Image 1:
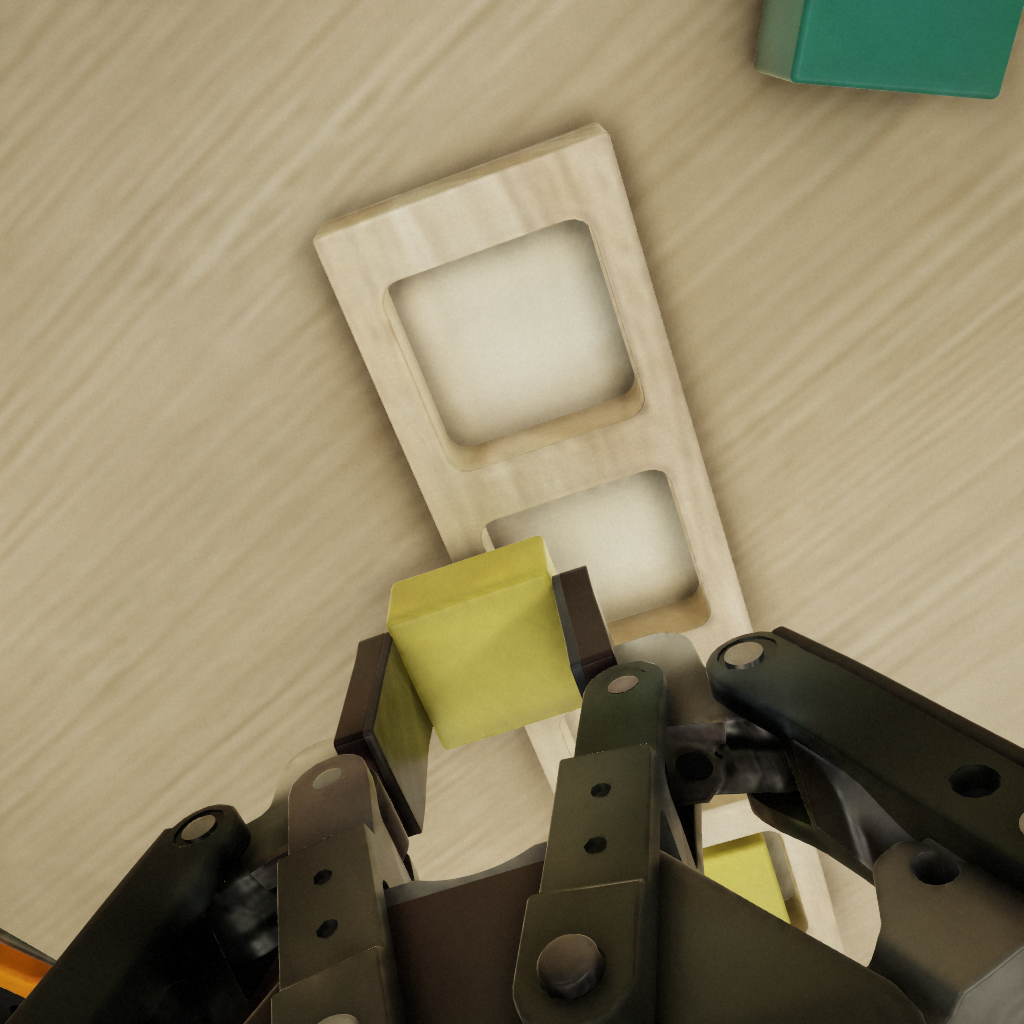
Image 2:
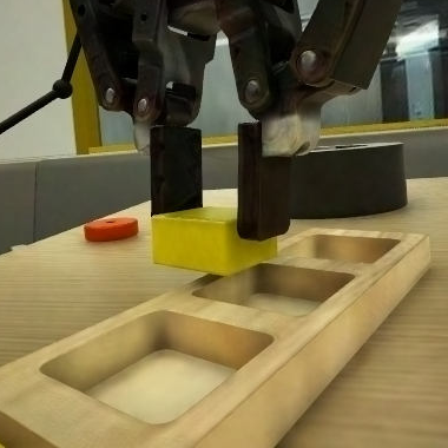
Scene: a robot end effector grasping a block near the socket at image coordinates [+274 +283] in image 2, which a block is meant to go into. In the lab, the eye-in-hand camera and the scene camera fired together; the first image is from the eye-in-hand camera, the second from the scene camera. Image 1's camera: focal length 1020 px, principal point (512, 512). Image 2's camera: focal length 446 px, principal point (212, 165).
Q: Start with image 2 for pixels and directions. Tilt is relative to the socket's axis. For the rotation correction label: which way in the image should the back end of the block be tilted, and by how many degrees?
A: Left, 3°

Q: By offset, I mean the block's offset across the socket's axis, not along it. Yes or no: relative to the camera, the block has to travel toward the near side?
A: Yes

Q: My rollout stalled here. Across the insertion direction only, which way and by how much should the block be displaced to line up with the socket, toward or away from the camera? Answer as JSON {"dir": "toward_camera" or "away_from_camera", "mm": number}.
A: {"dir": "toward_camera", "mm": 14}

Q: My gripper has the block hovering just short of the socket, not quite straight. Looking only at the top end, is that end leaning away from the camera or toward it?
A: Away from the camera.

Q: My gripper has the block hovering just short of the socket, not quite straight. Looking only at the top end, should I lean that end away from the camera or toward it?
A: Toward the camera.

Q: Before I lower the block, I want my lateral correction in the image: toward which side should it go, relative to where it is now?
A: The right.

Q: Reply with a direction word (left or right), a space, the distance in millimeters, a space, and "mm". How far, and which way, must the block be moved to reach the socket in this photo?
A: right 19 mm
